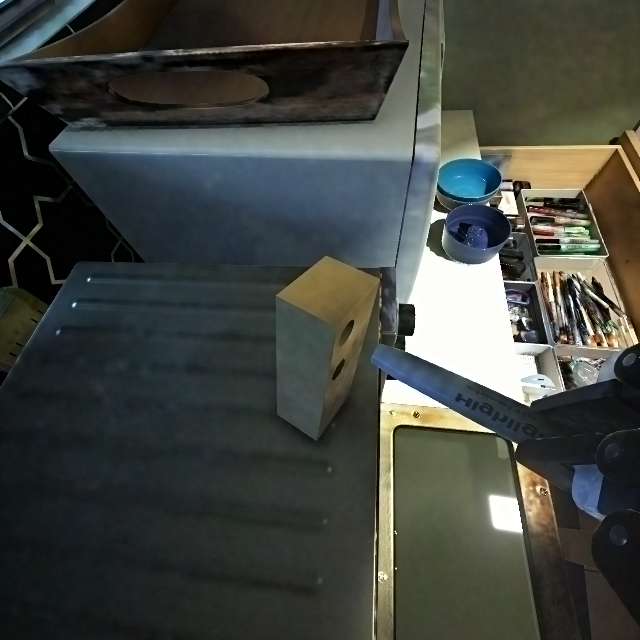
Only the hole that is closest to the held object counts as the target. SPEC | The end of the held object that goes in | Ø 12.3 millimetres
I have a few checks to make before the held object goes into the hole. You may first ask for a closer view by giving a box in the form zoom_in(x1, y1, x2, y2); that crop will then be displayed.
zoom_in(300, 280, 460, 440)
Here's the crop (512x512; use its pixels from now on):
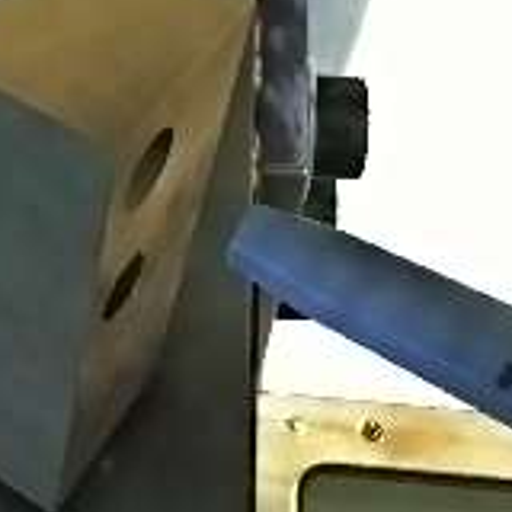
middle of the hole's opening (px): (148, 170)
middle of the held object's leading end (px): (241, 232)
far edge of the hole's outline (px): (159, 176)
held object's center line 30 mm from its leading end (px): (457, 338)
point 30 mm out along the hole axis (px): (345, 273)
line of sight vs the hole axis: 75°
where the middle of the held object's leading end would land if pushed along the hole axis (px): (143, 181)
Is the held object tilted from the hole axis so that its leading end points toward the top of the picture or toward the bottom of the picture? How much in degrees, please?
down, 2°
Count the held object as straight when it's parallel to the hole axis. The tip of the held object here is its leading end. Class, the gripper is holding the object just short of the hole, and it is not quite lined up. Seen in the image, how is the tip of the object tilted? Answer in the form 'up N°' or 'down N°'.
down 2°
